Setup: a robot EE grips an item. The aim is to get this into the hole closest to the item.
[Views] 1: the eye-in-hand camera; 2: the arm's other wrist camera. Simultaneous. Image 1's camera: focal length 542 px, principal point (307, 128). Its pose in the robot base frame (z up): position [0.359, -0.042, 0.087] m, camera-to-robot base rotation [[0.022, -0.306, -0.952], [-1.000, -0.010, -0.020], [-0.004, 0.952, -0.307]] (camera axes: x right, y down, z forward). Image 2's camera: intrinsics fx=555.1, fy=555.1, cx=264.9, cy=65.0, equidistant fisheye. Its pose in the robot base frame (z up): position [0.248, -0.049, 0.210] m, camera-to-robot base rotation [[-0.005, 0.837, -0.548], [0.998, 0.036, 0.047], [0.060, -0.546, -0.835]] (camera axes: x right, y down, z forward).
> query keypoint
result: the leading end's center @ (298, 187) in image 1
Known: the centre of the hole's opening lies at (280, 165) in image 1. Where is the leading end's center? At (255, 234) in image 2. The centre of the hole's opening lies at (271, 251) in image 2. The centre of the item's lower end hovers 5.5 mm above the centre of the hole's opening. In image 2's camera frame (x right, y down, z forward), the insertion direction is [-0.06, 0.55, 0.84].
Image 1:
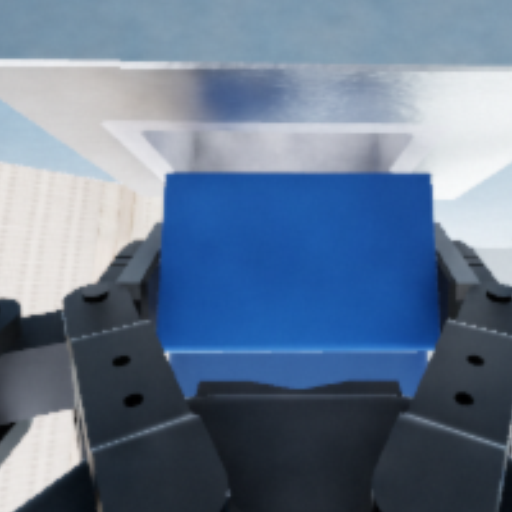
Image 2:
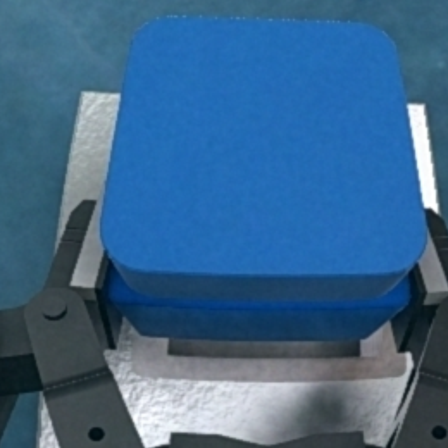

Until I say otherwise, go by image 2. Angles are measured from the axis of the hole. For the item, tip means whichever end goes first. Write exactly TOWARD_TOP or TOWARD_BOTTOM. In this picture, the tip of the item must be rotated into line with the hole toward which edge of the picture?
TOWARD_TOP
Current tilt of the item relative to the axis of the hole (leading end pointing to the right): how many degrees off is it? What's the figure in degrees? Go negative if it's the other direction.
0
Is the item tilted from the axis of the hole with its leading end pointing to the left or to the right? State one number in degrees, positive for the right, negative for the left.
0
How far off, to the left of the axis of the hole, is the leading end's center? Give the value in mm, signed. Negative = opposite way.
5
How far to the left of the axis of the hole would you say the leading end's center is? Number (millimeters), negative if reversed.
5
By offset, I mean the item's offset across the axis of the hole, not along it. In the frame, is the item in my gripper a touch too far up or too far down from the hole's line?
up
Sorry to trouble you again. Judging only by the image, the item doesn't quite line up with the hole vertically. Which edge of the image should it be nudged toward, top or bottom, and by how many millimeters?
Bottom, 4 mm
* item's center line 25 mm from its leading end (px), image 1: (298, 276)
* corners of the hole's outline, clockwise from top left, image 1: (137, 130), (416, 133), (376, 188), (189, 187)
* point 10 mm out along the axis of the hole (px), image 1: (280, 200)
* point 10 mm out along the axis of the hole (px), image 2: (273, 243)
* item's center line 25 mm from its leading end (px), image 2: (258, 198)
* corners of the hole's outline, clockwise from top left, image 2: (170, 149), (369, 155), (383, 355), (156, 354)
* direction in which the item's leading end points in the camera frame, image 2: [-0.05, 0.62, 0.78]
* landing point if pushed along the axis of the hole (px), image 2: (254, 239)
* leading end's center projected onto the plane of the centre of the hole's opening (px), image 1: (298, 168)
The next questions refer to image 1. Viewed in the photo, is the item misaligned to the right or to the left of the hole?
Right
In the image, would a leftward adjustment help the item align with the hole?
Yes
